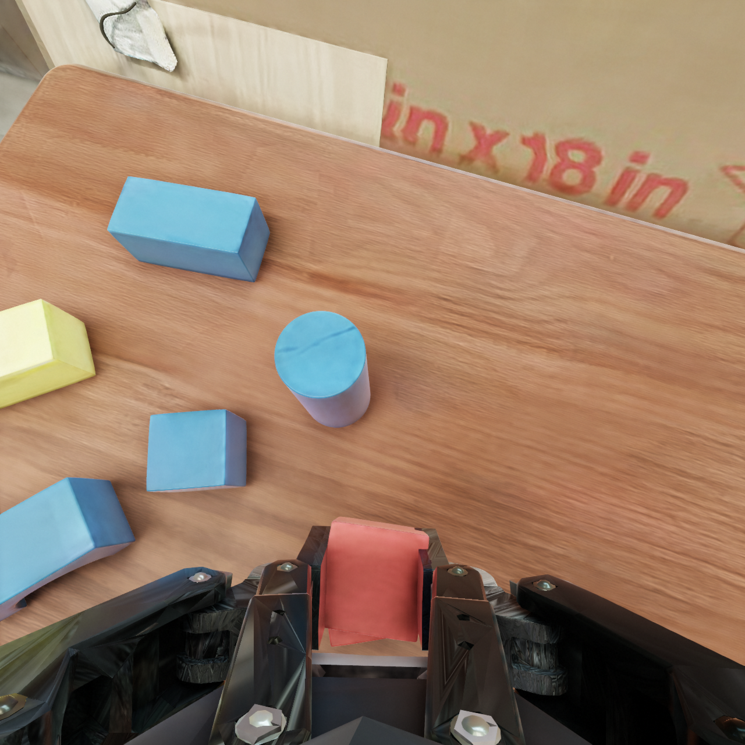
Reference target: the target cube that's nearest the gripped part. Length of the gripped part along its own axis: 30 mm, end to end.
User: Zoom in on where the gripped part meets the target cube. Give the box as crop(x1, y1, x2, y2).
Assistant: crop(250, 430, 520, 700)
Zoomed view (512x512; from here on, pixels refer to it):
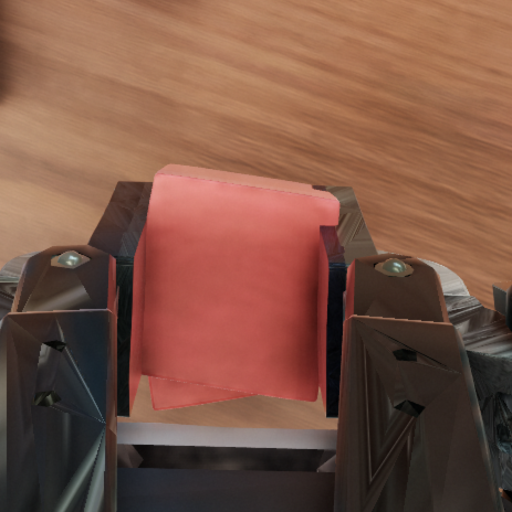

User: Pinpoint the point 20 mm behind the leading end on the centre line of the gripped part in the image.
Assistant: (233, 275)

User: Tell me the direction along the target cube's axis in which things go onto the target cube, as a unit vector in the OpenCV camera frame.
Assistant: [0.02, 0.26, 0.96]

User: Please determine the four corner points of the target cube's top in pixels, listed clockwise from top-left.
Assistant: (130, 237), (284, 211), (313, 387), (151, 415)

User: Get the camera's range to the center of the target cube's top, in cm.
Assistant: 17.7 cm

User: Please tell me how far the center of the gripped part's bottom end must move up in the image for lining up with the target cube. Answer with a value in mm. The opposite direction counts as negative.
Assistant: -9.5

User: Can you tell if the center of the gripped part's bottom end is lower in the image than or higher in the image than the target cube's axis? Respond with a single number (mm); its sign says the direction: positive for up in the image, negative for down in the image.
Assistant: 9.5

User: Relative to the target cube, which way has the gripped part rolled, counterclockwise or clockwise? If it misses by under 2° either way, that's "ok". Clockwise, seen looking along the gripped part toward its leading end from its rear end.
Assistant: clockwise

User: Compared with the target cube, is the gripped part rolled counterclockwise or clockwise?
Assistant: clockwise

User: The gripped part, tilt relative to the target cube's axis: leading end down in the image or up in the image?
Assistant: up

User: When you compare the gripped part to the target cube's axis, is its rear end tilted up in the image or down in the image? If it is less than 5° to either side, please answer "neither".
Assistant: neither

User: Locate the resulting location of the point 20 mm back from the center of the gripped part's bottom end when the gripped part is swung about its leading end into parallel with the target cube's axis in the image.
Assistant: (232, 271)

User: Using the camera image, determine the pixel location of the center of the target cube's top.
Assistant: (220, 310)

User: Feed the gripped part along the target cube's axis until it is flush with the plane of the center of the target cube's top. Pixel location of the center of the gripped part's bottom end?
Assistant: (234, 254)

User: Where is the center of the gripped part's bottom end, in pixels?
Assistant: (234, 254)

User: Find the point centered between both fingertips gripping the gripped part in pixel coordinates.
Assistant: (234, 240)

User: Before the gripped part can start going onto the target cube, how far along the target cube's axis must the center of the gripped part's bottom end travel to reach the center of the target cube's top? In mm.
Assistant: Can't tell exactly from nearly end-on: probably 0 to 15 mm. A look from the side would settle it.
